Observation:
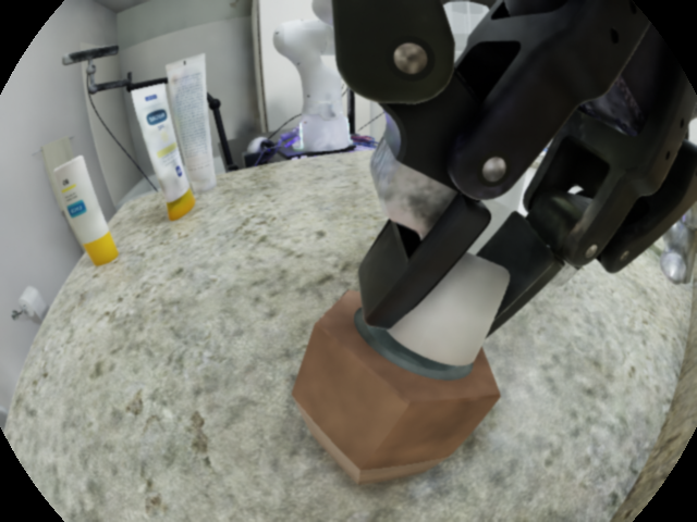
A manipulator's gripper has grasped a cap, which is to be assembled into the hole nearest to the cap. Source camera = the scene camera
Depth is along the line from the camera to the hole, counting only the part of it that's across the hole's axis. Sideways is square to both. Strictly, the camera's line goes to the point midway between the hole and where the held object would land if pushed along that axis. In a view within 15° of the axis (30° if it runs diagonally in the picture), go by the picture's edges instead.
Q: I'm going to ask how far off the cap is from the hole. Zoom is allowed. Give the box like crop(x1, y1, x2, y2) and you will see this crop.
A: crop(240, 180, 510, 450)
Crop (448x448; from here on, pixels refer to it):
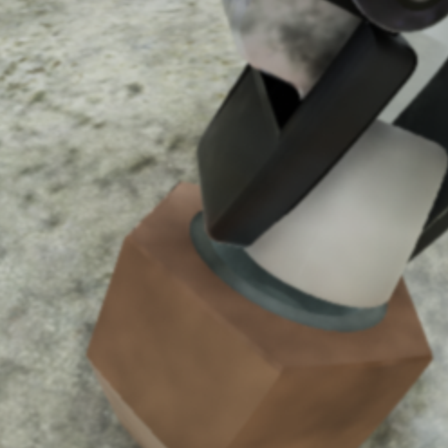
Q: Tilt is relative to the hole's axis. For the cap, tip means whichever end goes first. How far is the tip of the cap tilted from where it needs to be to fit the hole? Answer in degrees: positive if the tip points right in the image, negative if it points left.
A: +3°
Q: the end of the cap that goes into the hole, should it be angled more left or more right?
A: left
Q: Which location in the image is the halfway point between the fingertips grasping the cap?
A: [296, 216]
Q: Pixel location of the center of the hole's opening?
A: [292, 259]
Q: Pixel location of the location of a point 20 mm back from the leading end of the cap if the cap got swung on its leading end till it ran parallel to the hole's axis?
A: [371, 148]
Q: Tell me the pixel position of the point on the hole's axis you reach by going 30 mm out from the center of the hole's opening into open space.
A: [368, 93]
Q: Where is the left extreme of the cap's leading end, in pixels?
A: [242, 229]
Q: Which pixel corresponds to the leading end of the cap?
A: [315, 262]
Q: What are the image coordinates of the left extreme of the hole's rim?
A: [216, 220]
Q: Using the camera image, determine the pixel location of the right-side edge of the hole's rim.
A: [369, 297]
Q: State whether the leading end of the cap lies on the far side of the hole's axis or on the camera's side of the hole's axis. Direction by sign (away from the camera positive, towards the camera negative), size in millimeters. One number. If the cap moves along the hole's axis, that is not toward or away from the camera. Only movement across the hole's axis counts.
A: -3.3
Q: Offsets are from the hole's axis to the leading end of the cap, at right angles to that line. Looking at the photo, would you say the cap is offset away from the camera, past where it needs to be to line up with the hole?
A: No
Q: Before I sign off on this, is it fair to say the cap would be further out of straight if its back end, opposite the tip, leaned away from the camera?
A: Yes
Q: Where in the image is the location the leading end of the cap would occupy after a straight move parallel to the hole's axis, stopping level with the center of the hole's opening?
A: [308, 276]
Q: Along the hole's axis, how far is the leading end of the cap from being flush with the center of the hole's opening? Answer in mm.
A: 2.8 mm
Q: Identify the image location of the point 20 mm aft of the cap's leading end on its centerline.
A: [365, 145]
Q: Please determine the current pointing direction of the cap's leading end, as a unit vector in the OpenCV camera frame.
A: [-0.32, 0.93, 0.17]
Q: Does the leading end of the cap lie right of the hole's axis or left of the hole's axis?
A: right
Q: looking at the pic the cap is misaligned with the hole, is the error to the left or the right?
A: to the right
